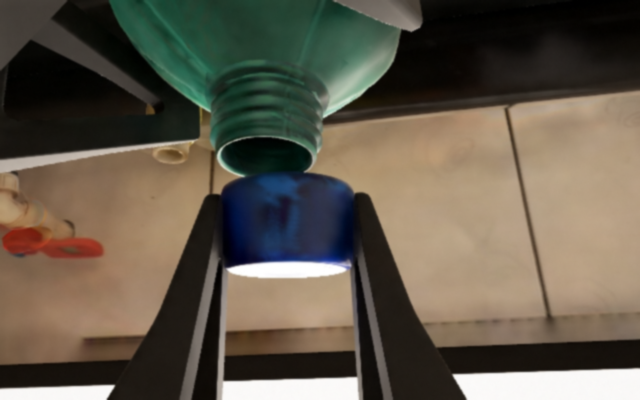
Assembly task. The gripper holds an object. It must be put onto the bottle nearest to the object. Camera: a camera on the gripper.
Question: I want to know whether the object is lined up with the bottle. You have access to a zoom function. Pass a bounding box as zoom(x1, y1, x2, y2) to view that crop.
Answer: zoom(160, 70, 420, 330)
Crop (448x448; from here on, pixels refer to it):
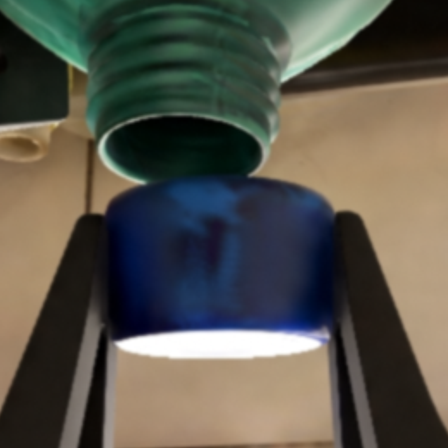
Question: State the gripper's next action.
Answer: Tilt the object's back end 6 deg toward the camera, pivoting on its leading end. Move the object 5.9 mm left. Then slide it straight on.
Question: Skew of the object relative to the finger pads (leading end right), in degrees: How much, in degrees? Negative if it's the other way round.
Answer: 0
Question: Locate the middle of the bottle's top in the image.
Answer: (183, 154)
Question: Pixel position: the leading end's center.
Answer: (221, 212)
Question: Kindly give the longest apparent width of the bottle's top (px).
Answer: 176
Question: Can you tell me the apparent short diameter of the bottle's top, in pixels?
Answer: 79
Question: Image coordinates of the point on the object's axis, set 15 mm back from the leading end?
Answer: (221, 310)
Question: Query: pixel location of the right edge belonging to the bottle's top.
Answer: (270, 156)
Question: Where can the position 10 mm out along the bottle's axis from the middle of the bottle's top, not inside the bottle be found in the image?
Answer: (182, 213)
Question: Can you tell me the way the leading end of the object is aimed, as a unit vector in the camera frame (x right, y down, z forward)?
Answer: [-0.02, -0.96, 0.28]
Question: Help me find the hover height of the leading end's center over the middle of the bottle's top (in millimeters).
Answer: 9.9
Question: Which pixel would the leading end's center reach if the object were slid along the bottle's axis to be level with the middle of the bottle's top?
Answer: (221, 153)
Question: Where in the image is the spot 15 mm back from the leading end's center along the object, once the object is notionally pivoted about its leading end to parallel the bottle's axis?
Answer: (220, 308)
